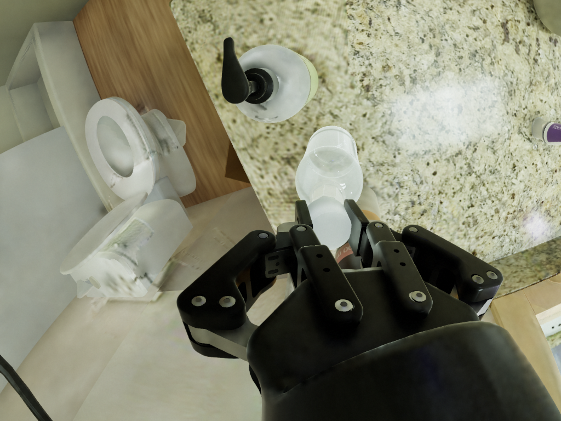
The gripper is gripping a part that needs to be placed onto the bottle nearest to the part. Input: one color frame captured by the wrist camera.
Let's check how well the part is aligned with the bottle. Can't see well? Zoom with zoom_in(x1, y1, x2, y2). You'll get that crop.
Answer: zoom_in(270, 160, 370, 260)
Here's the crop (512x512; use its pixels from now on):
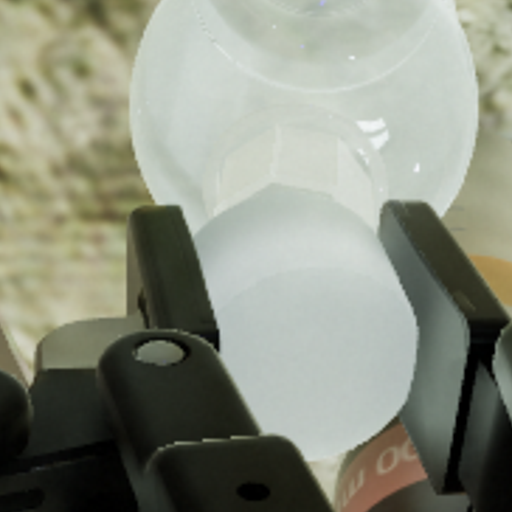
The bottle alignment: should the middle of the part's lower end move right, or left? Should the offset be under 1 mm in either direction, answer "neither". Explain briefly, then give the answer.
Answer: Leading end at (279, 292), bottle at (289, 249)
Gap along the axis ≈ 14.5 mm
Pushed straight on, it lands at (286, 238)
Its miss has a component of 4.1 px left
Scale that way ≈ 7.2 px/mm
Offset = 4.1 / 7.2 = 0.6 mm
Final answer: neither
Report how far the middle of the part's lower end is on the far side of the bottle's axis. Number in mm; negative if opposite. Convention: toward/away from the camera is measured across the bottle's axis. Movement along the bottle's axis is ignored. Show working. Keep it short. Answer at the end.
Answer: Leading end at (279, 292), bottle at (289, 249)
Gap along the axis ≈ 14.5 mm
Pushed straight on, it lands at (286, 238)
Its miss has a component of 10.8 px towards the camera
Scale that way ≈ 6.32 px/mm
Offset = 10.8 / 6.32 = 1.7 mm
Final answer: -1.7
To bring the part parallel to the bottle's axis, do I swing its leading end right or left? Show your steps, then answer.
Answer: Leading end at (279, 292)
10 mm back along its center line: (294, 333)
If it were straight, that would be at (274, 334)
The difference has a component of 19.4 px right
At about 8.15 px/mm, that's 19.4 / 8.15 = 2.4 mm
Its rear end leans asin(2.4 / 10) = 14° that way, so its leading end points left
Final answer: right
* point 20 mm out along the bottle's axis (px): (280, 326)
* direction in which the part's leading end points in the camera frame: [-0.03, -0.48, 0.88]
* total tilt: 14°
